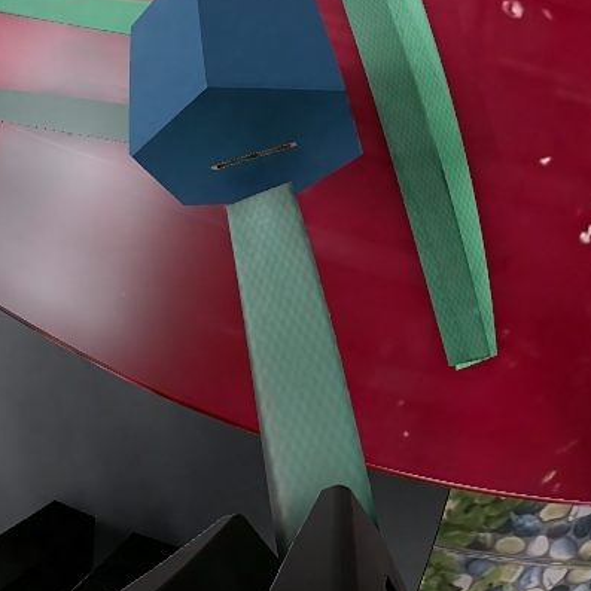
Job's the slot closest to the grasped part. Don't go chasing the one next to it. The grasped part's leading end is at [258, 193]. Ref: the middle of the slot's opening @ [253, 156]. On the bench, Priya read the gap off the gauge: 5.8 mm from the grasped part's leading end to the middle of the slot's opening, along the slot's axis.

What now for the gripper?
Tilt the grasped part's back end 15° away from the camera, pivoting on its leading end. Shift the grasped part 6.7 mm toward the camera. Then slide it straight in.
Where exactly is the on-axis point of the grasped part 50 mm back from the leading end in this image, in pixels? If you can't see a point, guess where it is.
[294, 408]
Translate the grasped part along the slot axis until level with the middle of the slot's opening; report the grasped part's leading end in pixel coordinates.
[255, 171]
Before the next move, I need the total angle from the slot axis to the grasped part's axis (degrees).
15°
